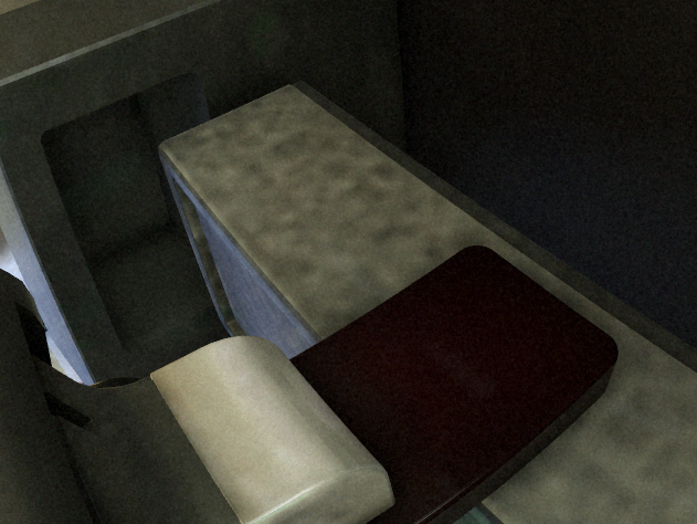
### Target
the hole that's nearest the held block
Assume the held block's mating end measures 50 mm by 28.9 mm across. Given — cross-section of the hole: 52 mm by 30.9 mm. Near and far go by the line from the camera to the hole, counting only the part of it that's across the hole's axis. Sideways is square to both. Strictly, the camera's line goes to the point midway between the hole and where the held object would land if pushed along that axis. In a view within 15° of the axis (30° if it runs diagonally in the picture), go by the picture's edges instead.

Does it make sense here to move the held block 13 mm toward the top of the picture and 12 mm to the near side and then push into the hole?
No. That move goes the wrong way. Swing the held block's back end 10° toward the top of the picture, pivoting on its leading end. Roll it 4° clockwise, as seen from its back end. Move the held block 13 mm toward the bottom of the picture and 12 mm to the near side. Then slide it straight in.
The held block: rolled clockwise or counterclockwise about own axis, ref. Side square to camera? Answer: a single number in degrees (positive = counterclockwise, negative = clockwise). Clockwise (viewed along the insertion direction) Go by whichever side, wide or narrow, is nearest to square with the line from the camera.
-21
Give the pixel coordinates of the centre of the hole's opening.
(156, 223)
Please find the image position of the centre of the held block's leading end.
(254, 209)
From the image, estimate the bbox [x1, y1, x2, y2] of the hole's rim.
[38, 65, 247, 357]
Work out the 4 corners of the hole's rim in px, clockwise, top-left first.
(38, 134), (199, 65), (247, 283), (123, 357)
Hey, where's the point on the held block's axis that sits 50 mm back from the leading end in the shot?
(427, 385)
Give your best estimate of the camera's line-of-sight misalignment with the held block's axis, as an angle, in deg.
46°
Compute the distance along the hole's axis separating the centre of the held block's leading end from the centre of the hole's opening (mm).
6 mm
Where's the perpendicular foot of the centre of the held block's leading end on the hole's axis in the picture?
(172, 236)
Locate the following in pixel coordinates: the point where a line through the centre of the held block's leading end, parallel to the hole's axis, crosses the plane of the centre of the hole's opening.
(236, 198)
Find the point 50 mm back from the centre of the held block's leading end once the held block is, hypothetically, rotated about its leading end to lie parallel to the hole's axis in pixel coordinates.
(467, 338)
